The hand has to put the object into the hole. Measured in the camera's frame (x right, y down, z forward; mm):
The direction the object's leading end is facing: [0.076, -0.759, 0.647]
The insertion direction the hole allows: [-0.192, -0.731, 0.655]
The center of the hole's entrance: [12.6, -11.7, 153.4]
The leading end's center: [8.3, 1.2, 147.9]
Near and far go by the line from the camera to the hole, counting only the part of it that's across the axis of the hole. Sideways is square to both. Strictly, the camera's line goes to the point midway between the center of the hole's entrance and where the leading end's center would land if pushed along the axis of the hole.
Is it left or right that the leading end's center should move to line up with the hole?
Right
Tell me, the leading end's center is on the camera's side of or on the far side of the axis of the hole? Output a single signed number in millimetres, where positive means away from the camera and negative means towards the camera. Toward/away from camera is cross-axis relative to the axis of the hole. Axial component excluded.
2.6
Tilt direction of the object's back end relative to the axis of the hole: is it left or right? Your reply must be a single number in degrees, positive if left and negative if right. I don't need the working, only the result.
15
